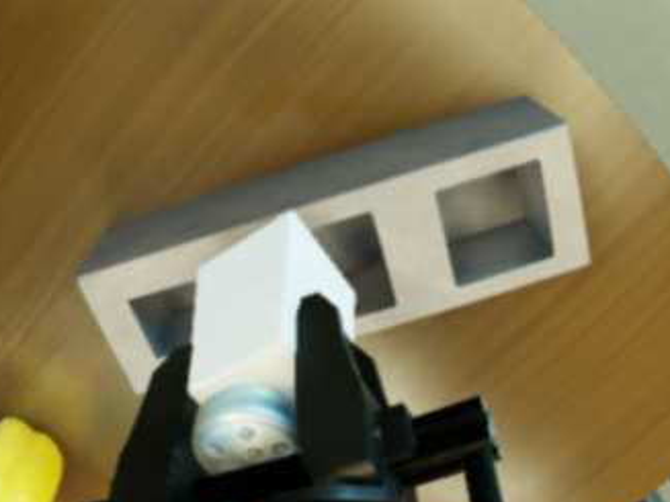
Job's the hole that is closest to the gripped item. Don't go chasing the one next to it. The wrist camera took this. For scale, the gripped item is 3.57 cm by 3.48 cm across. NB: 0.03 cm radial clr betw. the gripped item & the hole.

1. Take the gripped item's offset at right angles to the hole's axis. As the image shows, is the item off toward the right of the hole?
No
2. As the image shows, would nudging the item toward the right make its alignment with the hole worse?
No
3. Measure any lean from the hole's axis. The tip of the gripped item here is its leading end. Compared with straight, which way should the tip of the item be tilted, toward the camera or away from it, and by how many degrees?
Away from the camera, 5°
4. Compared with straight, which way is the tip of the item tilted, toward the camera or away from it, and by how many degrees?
Toward the camera, 5°
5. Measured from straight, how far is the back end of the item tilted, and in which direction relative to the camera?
5°, away from the camera
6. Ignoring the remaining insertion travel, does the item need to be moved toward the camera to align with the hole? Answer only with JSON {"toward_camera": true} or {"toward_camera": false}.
{"toward_camera": false}
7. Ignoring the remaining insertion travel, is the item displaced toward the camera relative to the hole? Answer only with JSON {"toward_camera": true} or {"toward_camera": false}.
{"toward_camera": true}
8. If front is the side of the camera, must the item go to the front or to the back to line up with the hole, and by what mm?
To the back, 6.4 mm.
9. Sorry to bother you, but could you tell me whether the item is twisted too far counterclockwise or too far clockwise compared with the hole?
Counterclockwise
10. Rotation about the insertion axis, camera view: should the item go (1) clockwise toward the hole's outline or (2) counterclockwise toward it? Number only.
1
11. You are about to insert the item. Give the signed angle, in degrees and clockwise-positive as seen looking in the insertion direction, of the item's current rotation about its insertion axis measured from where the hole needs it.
-17°
